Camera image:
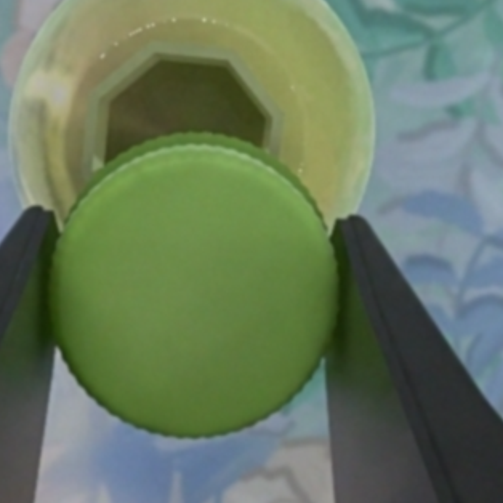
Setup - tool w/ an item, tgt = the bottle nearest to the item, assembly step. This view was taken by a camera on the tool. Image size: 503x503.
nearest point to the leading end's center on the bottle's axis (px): (179, 146)

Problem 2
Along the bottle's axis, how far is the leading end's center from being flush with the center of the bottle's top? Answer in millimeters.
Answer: Can't tell exactly when looking along the axis: about 0 to 14 mm. A side view would help.
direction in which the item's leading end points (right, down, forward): [0.05, -0.18, 0.98]

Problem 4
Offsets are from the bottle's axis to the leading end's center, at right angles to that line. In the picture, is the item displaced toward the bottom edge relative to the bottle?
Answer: Yes

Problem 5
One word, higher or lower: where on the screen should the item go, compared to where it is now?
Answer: higher
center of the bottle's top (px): (182, 144)

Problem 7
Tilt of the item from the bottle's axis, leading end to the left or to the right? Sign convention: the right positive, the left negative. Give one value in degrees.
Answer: -1

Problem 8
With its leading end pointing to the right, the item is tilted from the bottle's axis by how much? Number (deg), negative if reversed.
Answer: -1

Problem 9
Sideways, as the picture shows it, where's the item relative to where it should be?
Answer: Too far right
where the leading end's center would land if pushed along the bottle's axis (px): (194, 260)
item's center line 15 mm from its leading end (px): (193, 295)
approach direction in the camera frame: [0.06, -0.17, 0.98]
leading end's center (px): (193, 273)
